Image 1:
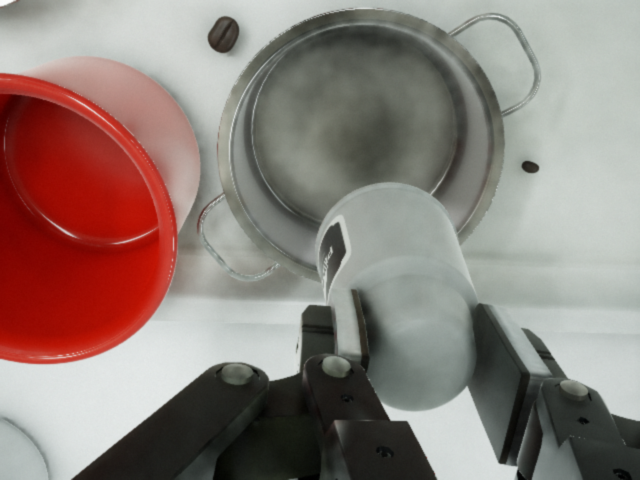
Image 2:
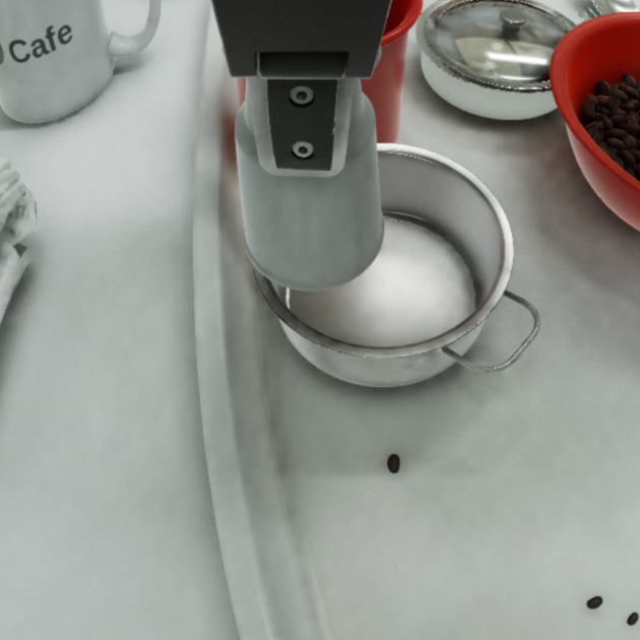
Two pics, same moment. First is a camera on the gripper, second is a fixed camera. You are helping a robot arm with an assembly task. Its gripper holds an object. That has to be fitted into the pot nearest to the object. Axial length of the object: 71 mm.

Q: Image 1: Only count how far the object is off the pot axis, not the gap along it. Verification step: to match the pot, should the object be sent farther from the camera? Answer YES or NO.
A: NO

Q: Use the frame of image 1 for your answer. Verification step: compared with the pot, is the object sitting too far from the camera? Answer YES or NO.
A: YES

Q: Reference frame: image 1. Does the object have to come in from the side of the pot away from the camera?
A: Yes

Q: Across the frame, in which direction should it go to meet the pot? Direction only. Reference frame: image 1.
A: left

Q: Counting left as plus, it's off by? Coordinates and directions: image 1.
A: -0.9 mm

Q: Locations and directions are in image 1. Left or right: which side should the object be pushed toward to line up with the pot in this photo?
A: left
